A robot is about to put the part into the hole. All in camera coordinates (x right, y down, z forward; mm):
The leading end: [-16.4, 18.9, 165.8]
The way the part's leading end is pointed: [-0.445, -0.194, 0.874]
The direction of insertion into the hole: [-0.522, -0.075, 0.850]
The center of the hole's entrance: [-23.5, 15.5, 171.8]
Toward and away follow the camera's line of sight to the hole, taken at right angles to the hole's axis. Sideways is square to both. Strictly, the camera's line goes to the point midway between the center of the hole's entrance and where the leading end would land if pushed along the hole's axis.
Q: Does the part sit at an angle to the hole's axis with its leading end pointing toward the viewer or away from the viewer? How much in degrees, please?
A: Away, 2 deg

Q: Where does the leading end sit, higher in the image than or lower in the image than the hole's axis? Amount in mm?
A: Lower, 1.4 mm

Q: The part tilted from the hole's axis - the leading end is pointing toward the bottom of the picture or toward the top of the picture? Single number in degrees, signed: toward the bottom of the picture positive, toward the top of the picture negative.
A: -8

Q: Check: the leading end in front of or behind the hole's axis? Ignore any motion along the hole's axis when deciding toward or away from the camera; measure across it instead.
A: Behind
